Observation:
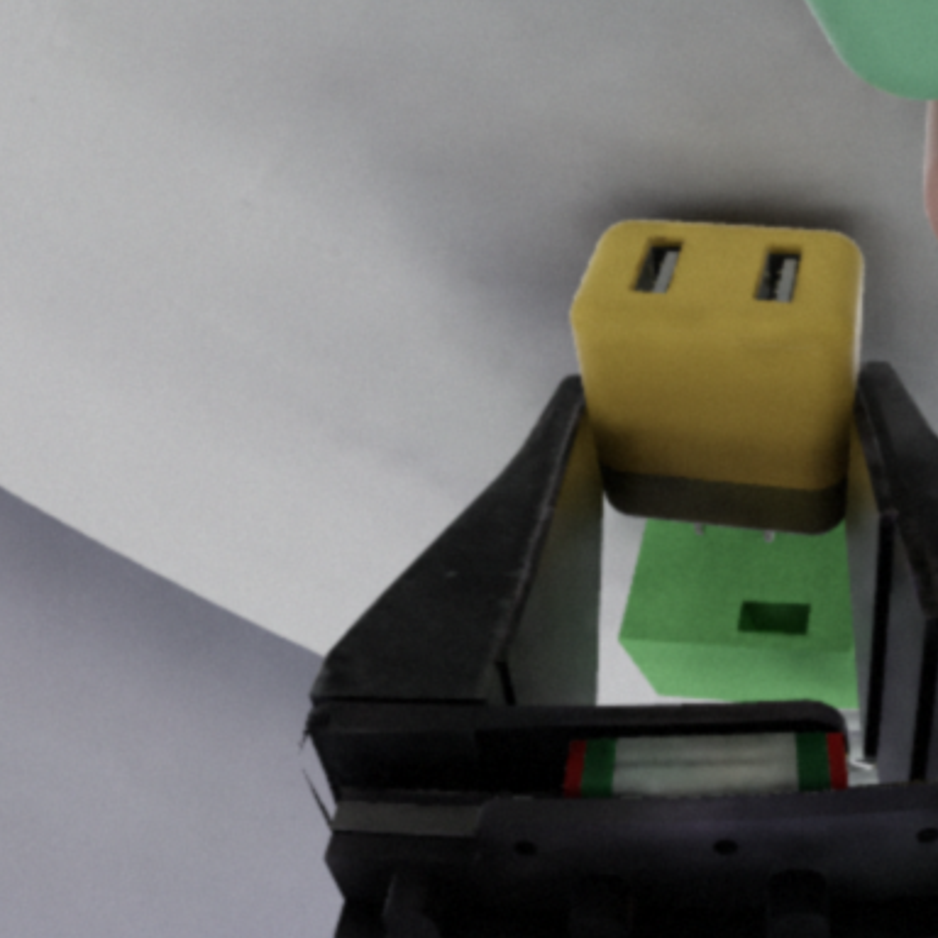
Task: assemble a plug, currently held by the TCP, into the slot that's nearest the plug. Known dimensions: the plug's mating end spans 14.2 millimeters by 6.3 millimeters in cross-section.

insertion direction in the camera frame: [0.25, 0.62, 0.74]
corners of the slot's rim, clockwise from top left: (742, 601), (811, 604), (806, 634), (736, 631)
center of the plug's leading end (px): (736, 531)
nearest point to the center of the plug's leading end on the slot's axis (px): (736, 532)
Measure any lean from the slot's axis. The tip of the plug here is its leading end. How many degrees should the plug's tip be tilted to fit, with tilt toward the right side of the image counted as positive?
12°
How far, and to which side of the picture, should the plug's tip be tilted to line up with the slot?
12° to the right
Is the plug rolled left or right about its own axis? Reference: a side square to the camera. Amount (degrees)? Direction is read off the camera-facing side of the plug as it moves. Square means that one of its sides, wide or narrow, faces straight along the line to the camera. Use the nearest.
13 deg left
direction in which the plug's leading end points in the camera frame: [0.07, 0.72, 0.69]
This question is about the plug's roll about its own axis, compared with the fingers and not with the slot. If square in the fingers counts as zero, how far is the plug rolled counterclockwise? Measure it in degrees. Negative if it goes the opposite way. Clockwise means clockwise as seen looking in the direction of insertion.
-11
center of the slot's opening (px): (773, 617)
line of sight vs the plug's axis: 38 deg
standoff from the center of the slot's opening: 36 mm
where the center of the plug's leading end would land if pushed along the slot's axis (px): (773, 616)
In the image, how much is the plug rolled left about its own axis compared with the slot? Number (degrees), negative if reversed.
-1
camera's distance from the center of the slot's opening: 23.2 cm
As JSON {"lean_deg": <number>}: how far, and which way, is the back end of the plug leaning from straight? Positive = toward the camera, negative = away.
{"lean_deg": -3}
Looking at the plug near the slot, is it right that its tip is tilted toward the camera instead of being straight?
Yes
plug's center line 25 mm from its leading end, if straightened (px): (702, 454)
